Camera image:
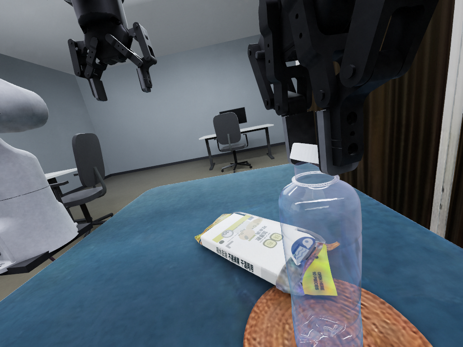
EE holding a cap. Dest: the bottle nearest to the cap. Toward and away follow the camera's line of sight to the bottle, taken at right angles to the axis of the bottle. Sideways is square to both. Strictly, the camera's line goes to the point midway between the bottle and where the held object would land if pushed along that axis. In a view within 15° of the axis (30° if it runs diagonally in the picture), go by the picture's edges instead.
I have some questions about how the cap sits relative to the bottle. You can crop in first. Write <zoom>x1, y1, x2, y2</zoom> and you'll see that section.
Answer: <zoom>270, 110, 370, 210</zoom>
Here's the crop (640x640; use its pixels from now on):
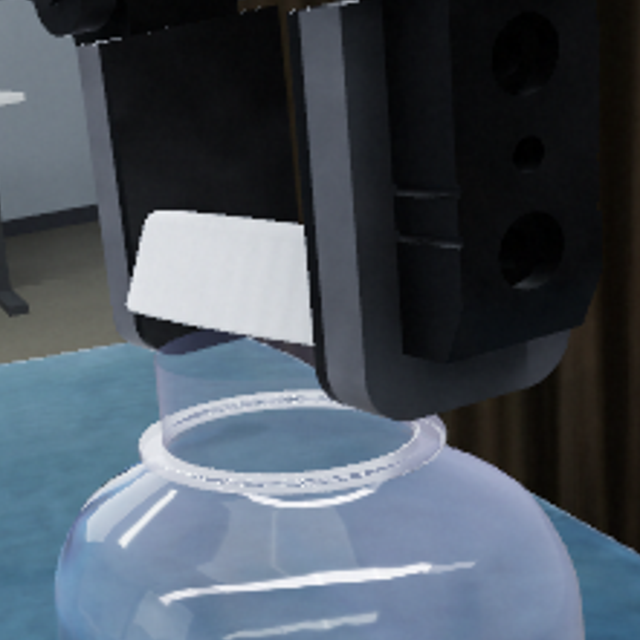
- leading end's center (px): (278, 331)
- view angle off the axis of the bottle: 71 degrees
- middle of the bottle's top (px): (284, 431)
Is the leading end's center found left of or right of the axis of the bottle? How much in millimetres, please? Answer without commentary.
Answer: 0.2 mm right
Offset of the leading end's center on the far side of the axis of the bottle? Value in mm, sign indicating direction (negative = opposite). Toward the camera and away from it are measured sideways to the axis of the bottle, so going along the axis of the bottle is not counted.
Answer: -0.2
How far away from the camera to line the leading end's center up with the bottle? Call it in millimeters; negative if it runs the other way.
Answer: 0.2
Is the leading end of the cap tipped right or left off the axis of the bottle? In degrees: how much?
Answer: 15 degrees left
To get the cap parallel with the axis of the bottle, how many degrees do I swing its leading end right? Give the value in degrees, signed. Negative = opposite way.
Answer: 15
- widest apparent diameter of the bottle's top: 309 px
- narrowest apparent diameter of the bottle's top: 92 px
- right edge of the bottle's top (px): (446, 422)
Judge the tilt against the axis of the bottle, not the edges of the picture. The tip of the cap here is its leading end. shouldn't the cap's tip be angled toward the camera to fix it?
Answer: no
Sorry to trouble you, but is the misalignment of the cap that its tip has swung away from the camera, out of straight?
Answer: No
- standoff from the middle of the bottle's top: 11.5 mm
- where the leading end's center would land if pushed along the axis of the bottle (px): (286, 432)
